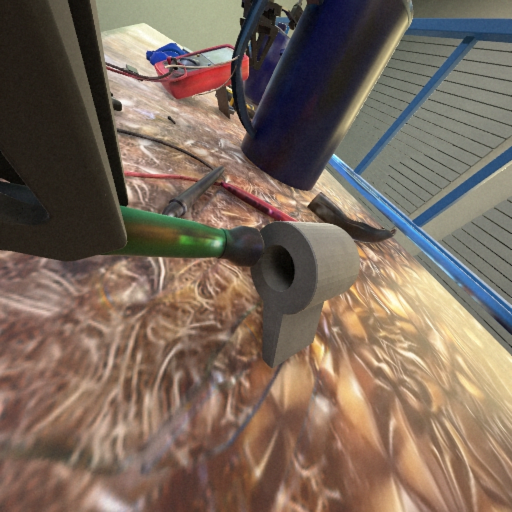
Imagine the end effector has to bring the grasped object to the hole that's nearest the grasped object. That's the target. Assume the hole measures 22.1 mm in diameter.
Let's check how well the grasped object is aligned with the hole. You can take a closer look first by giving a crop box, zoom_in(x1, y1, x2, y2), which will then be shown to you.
zoom_in(70, 130, 300, 360)
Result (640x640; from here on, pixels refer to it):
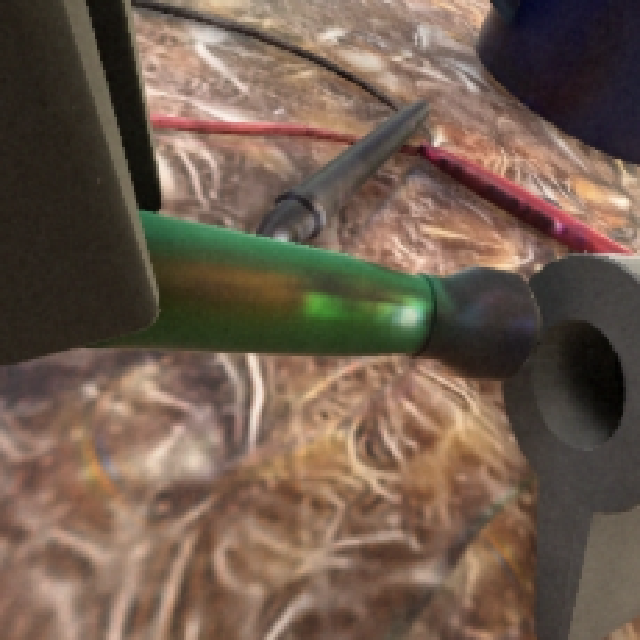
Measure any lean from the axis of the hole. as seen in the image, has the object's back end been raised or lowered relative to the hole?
it's been raised.
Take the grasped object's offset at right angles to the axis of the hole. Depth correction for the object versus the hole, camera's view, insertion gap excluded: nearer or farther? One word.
nearer
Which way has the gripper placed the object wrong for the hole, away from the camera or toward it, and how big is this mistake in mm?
Away from the camera, 8.3 mm.
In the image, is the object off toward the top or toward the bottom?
Top
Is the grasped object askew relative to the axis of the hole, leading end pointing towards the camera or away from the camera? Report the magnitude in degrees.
2° away
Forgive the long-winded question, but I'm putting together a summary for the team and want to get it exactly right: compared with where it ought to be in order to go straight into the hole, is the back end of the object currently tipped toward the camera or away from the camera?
Toward
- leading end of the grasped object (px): (516, 328)
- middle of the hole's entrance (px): (574, 384)
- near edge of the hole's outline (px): (625, 381)
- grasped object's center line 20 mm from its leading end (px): (413, 315)
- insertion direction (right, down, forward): [0.79, -0.08, 0.60]
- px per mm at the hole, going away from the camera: 4.1
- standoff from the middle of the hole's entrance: 4.4 mm
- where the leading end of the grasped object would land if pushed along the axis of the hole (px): (535, 326)
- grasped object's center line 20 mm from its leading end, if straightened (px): (412, 335)
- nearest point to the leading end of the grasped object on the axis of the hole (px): (554, 387)
